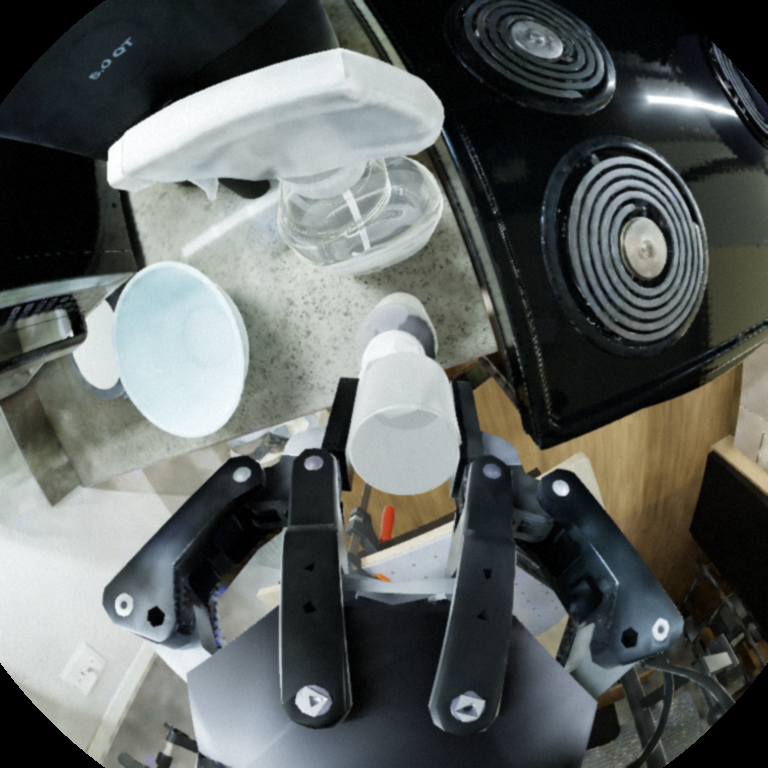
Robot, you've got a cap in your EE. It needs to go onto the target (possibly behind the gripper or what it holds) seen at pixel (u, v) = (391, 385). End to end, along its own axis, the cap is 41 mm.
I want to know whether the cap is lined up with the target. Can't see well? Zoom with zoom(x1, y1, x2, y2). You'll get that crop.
zoom(330, 310, 500, 480)
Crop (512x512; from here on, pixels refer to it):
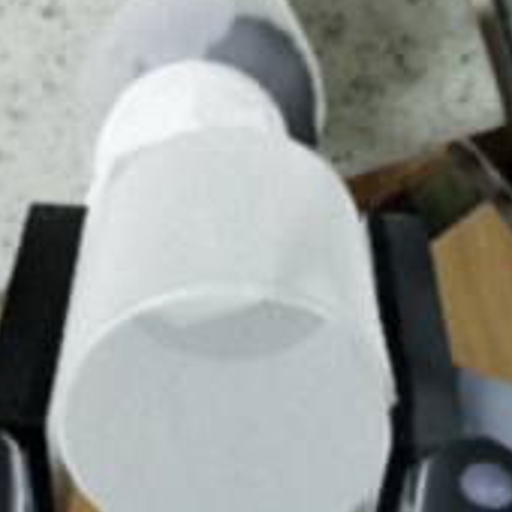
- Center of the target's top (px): (185, 228)
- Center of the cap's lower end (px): (228, 253)
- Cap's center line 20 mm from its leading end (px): (226, 329)
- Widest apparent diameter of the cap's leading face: 268 px
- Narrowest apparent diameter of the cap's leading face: 241 px
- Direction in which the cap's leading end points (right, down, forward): [0.07, -0.41, 0.91]
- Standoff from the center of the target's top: 4 mm
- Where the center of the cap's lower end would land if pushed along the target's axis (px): (228, 241)

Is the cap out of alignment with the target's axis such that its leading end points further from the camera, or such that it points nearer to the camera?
Nearer
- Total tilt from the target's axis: 4.6°
